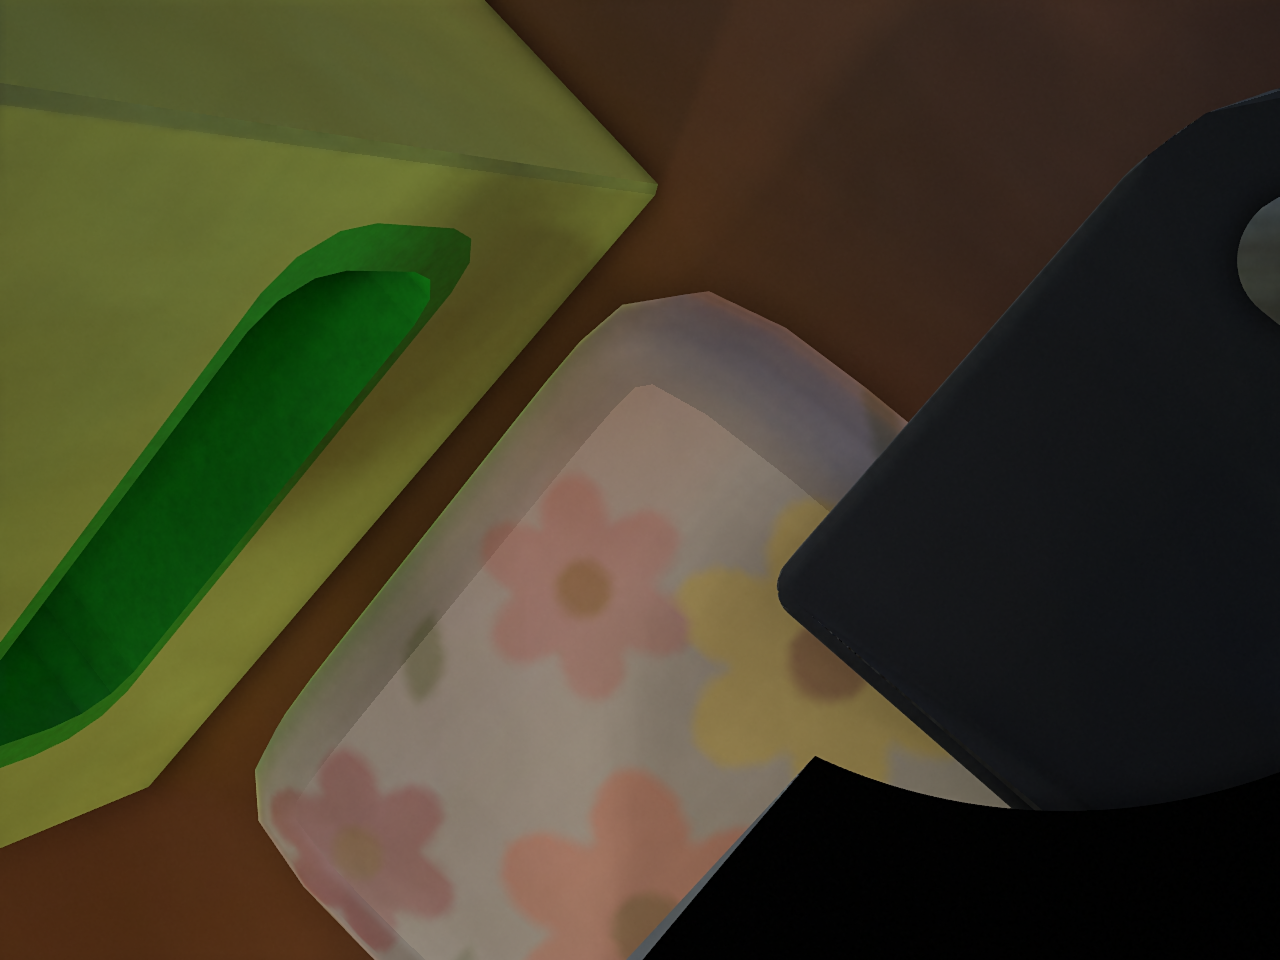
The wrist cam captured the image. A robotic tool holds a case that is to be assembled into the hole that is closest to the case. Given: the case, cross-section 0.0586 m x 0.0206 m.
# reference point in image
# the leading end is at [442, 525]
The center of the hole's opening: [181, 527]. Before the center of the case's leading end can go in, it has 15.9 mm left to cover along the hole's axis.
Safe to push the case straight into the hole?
Not yet. Swing the case's rear end 9 deg to the left and 4 deg nearer to the camera, pivoting on its leading end. Roll it 6 deg anticlockwise, as seen from its rear end. Shift the case 16.4 mm to the left and 6.5 mm further from the camera. Then push it straight in.
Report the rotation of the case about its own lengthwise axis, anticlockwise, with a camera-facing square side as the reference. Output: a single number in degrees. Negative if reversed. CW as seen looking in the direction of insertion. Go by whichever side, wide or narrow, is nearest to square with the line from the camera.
22
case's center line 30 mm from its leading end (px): [728, 779]
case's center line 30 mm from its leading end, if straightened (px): [689, 819]
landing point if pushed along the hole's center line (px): [322, 382]
